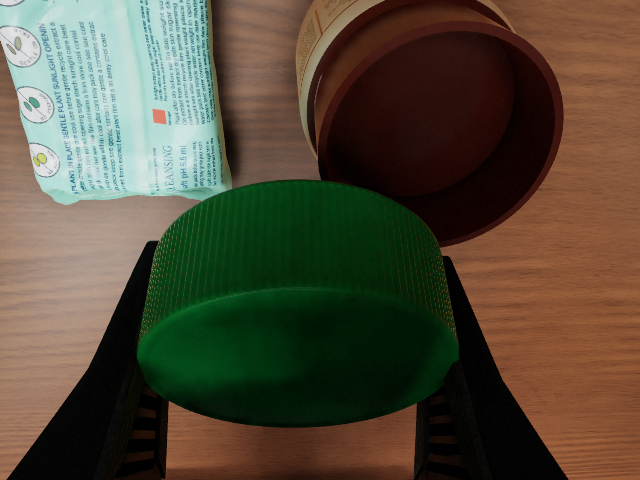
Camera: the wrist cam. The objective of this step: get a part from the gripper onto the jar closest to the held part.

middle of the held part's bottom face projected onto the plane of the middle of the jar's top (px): (297, 242)
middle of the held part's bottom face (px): (299, 279)
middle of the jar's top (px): (440, 151)

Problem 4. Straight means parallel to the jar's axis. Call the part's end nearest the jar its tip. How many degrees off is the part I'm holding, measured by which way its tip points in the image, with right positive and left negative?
6°

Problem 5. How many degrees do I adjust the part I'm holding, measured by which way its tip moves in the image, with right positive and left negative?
-6°
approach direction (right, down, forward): [-0.06, -0.58, 0.81]

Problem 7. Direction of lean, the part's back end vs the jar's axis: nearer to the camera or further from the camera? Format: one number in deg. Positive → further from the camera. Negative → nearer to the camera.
14

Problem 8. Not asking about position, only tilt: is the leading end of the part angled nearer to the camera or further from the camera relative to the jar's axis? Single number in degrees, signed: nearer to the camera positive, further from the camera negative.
14
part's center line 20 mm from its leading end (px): (299, 356)

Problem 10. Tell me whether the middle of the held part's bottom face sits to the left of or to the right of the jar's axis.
left

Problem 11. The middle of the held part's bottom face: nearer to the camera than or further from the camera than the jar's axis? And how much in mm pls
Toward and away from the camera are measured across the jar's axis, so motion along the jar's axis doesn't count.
further, 15 mm

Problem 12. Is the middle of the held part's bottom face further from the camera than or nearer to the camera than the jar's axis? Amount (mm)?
further, 15 mm
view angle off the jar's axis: 31°
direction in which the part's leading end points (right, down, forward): [-0.03, -0.78, 0.63]
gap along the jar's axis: 15 mm
